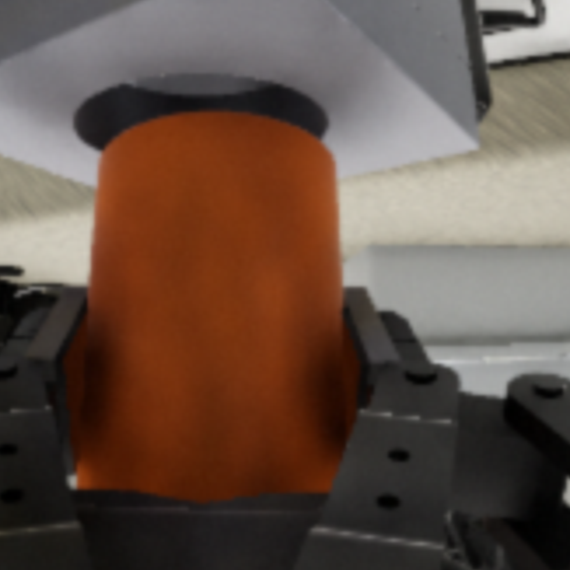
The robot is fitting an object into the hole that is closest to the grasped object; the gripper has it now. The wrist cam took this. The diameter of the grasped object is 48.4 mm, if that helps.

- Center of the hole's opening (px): x=200, y=129
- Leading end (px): x=217, y=171
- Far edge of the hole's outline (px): x=201, y=171
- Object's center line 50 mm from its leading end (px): x=214, y=418
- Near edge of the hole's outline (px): x=199, y=73
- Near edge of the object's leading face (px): x=219, y=109
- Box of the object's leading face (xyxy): [98, 109, 336, 219]
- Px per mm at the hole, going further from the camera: 1.8
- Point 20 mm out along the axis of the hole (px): x=200, y=223
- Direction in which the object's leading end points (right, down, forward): [0.01, -0.91, 0.42]
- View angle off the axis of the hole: 68 degrees
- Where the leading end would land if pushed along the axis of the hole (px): x=217, y=130
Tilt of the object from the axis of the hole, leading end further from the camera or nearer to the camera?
Further
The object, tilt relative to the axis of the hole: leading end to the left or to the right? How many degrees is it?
Right, 1 degree
